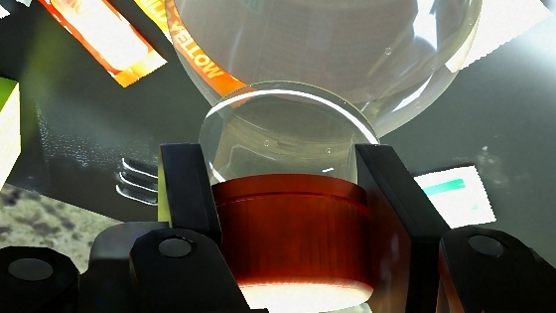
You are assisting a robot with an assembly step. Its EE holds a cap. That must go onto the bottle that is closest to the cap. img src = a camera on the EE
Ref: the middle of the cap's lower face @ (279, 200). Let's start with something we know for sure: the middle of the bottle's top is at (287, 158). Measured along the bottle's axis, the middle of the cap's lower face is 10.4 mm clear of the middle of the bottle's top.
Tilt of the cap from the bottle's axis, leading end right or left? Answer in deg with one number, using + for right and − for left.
-12

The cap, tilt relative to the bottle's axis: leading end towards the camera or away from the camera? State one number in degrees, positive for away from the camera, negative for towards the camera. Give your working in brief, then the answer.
If it were straight, the cap would be seen about 45° from end-on
It's seen about 73° from end-on
Its back end leans 73 - 45 = 28° away from the camera, so its leading end points towards the camera
Final answer: -28

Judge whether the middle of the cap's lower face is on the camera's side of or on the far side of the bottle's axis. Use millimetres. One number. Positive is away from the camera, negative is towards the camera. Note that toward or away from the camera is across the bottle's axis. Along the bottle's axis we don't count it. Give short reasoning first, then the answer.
Leading end at (279, 200), bottle at (287, 158)
Gap along the axis ≈ 10.4 mm
Pushed straight on, it lands at (286, 159)
Its miss has a component of 1.6 px away from the camera
Scale that way ≈ 4.07 px/mm
Offset = 1.6 / 4.07 = 0.4 mm
Final answer: 0.4

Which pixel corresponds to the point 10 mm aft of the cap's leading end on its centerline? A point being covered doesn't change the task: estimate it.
(282, 258)

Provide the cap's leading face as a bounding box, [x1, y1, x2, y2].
[194, 173, 367, 223]

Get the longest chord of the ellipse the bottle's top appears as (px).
186

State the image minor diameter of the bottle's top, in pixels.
134

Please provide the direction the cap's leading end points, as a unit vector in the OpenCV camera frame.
[0.02, -0.91, 0.42]

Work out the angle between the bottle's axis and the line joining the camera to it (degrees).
43

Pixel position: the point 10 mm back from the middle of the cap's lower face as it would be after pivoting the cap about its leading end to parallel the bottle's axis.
(272, 243)
